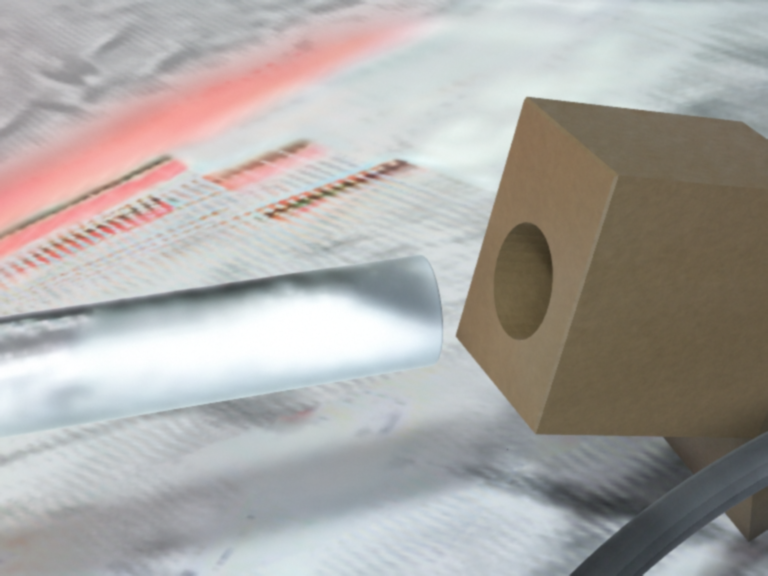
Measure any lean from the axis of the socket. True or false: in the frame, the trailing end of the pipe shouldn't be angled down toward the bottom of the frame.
True

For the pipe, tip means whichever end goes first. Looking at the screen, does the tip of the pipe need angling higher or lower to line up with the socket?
Lower

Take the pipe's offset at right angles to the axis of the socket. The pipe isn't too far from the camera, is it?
Yes, it is.

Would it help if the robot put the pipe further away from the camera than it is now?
No

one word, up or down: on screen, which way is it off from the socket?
down

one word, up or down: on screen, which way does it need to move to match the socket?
up

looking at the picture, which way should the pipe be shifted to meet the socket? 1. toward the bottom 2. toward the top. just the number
2

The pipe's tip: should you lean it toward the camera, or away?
away

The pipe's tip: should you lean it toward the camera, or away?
away
